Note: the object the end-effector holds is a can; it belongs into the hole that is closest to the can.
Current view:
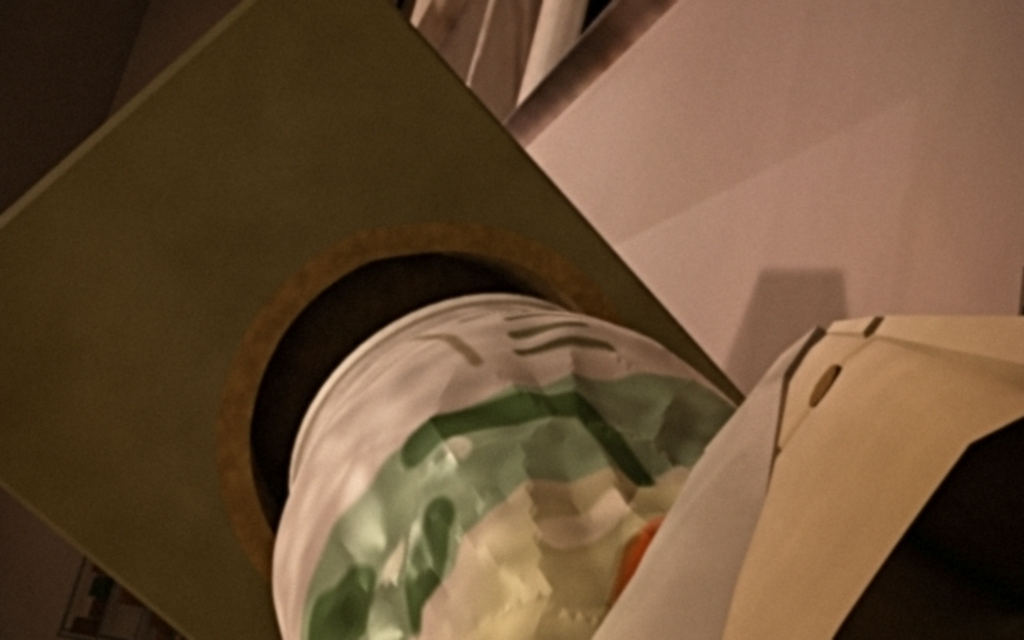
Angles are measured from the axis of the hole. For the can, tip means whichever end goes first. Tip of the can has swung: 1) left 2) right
1
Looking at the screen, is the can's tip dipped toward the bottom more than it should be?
No
